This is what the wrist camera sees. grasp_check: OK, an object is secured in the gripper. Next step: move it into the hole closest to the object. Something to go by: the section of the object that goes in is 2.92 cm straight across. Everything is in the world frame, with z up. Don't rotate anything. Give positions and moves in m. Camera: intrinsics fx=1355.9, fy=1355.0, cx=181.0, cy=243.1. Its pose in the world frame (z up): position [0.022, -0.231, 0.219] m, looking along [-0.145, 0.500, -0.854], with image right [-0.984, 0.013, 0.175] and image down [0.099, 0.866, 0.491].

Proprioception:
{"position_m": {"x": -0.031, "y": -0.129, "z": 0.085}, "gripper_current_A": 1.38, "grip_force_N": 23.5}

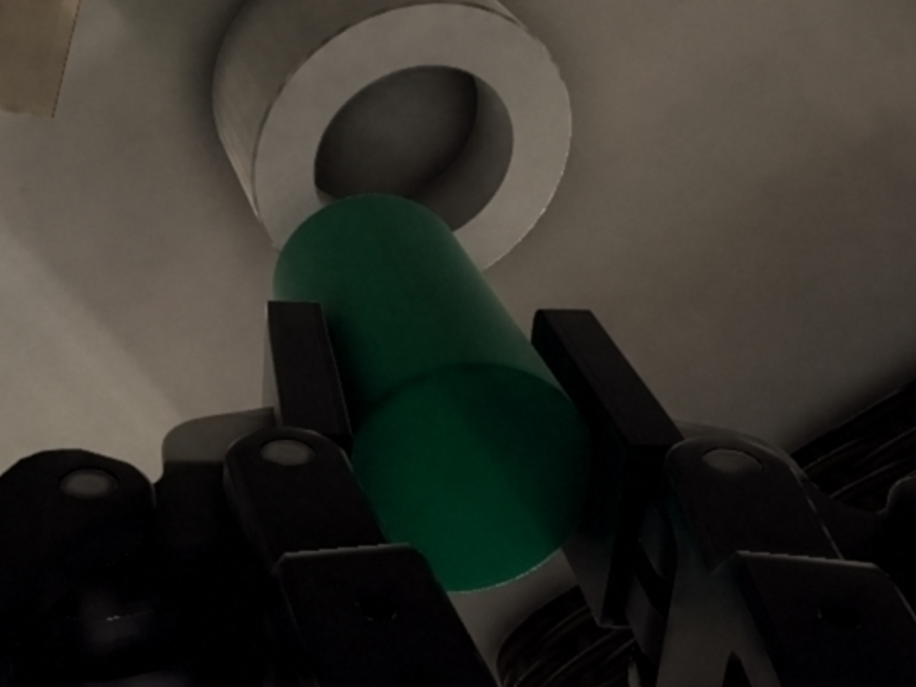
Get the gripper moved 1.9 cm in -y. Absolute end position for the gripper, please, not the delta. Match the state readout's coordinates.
{"x": -0.031, "y": -0.148, "z": 0.085}
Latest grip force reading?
23.5 N
